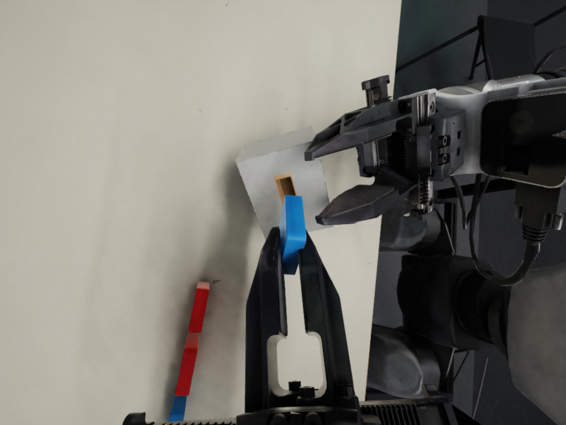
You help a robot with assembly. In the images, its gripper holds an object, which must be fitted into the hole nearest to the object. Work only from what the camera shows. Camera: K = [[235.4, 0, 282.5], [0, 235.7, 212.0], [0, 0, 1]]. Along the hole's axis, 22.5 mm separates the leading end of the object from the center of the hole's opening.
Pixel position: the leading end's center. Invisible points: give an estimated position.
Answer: (289, 214)
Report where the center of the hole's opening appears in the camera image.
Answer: (289, 199)
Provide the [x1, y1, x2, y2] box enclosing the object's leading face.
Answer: [278, 193, 301, 232]
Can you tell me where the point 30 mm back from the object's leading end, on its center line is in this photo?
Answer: (291, 255)
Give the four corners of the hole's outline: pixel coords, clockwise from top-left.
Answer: (275, 180), (290, 176), (301, 218), (288, 221)
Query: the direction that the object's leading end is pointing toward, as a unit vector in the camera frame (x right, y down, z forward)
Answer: [-0.01, -0.69, 0.73]
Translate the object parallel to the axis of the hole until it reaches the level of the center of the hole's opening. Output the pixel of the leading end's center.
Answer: (288, 197)
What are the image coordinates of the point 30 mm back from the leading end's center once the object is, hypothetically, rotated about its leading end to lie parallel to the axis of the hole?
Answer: (289, 246)
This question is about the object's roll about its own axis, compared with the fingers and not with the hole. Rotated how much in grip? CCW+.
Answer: -14.1°
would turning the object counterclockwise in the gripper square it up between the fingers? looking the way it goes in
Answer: yes
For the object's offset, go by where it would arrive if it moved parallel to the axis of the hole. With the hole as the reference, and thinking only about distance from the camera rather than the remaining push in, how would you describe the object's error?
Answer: Closer to the camera than the target
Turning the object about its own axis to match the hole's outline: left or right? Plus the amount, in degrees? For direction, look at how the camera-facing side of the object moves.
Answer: left, 23.2°
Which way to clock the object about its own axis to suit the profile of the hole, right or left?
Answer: left
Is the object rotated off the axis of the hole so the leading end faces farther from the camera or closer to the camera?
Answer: closer
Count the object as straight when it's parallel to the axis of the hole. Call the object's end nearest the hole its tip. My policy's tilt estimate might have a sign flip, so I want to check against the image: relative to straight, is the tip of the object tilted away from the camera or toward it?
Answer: The tip is tilted toward the camera.
